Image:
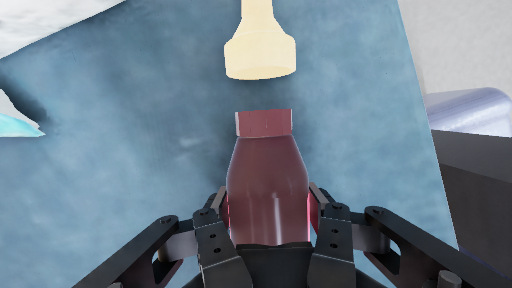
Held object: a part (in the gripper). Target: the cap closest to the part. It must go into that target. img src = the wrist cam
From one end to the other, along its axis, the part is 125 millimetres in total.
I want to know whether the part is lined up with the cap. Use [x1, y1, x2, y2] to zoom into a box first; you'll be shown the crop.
[160, 48, 400, 288]
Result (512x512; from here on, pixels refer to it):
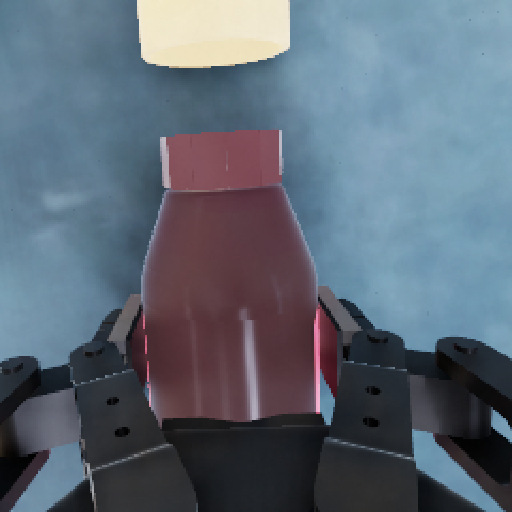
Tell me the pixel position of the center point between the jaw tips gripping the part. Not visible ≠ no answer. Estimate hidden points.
x=229, y=319
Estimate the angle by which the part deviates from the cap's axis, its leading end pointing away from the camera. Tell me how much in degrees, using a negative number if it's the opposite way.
1
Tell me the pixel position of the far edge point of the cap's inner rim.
x=216, y=65
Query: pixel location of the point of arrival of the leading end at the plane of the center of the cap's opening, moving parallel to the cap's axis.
x=215, y=56
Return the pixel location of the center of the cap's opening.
x=215, y=54
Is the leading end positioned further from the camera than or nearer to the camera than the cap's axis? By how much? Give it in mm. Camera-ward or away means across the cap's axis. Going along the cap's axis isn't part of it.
Can't tell exactly from this view: probably between 9.0 mm nearer and 6.0 mm further. A closer look or another angle would help.
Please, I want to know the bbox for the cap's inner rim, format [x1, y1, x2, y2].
[150, 38, 282, 66]
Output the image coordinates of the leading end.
x=220, y=133
